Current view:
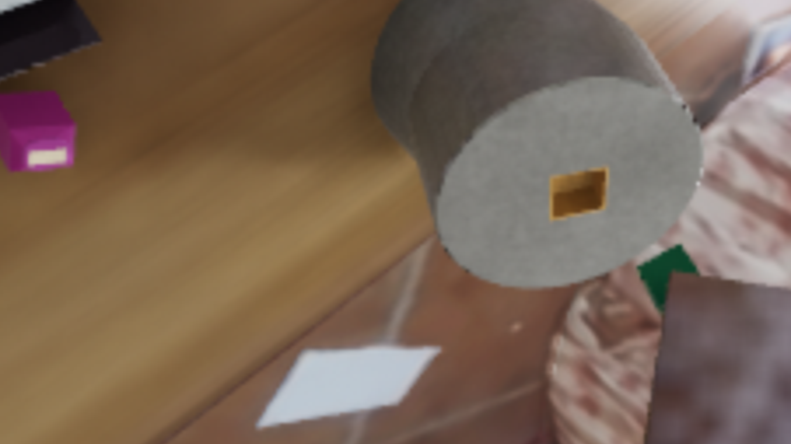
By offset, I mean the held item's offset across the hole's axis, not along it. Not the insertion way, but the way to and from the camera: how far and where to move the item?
10.8 mm farther from the camera
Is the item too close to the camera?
Yes.
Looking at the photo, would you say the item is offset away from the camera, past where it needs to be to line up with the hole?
No
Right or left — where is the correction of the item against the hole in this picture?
Left
